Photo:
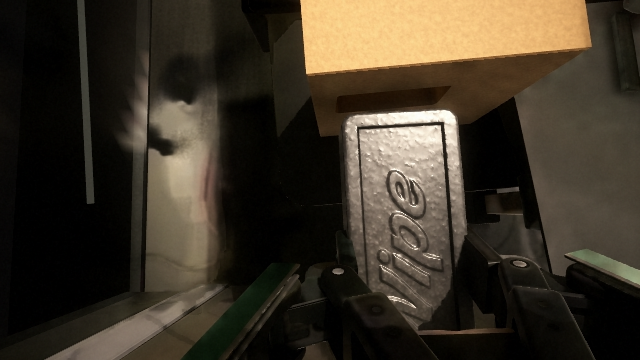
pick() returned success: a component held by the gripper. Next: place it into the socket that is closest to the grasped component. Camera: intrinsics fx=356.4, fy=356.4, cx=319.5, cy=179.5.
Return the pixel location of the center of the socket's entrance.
(389, 100)
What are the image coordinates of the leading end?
(392, 116)
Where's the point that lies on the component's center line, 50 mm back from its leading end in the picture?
(400, 222)
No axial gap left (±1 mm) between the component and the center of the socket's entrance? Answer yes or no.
No
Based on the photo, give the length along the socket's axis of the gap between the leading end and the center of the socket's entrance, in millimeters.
8.8 mm
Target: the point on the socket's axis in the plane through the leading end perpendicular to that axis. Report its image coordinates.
(390, 118)
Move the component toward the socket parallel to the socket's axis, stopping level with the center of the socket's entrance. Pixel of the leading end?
(391, 98)
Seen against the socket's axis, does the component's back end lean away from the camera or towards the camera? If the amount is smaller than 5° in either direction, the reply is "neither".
neither
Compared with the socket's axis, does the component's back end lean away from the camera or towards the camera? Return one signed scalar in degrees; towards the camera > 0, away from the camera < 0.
1.1
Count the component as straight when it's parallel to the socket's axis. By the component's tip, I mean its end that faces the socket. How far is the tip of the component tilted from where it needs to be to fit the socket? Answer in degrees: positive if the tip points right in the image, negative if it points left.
+1.5°
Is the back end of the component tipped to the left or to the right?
left
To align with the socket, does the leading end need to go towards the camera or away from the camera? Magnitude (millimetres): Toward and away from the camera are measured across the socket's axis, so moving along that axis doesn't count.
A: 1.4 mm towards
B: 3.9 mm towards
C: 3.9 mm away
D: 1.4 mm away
C
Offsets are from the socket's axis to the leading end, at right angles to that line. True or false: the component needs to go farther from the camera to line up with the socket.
True
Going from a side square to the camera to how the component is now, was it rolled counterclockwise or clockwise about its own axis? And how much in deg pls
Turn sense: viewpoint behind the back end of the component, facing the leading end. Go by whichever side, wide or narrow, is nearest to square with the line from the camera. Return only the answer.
Clockwise, 10.2°
